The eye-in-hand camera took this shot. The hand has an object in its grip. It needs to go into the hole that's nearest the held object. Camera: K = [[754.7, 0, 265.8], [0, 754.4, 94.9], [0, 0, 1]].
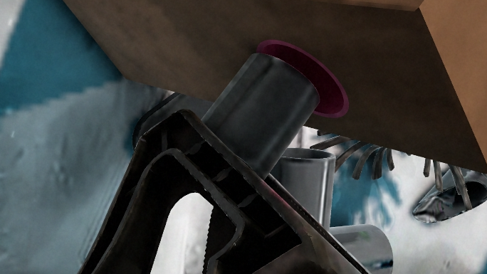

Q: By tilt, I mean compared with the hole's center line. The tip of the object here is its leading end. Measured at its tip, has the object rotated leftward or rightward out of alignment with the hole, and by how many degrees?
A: Leftward, 2°
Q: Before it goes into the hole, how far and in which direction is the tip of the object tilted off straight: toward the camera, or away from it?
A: 4° toward the camera
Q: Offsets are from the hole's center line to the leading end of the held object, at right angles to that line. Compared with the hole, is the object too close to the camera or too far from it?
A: Too far
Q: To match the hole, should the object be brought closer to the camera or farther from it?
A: Closer
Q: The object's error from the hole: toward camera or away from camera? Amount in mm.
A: Away from camera, 2.6 mm.
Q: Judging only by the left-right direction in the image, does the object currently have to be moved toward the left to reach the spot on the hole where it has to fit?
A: No
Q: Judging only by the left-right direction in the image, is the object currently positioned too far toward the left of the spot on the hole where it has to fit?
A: Yes
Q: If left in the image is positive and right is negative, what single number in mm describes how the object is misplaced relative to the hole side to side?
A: +3.1 mm
